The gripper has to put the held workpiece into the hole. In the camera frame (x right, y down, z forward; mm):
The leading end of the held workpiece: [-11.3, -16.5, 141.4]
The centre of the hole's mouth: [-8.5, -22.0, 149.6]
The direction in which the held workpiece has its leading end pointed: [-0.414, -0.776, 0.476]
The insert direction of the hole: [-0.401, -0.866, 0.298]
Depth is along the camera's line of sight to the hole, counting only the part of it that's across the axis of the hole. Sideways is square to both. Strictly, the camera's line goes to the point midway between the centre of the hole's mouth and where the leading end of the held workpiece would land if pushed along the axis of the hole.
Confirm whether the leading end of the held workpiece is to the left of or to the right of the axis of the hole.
Left
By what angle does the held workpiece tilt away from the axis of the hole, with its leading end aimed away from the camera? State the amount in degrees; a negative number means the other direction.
+11.1
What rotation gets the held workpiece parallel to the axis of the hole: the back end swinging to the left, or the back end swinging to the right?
Left
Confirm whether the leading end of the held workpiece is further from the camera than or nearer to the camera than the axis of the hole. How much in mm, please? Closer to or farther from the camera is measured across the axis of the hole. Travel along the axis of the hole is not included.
6.6 mm nearer
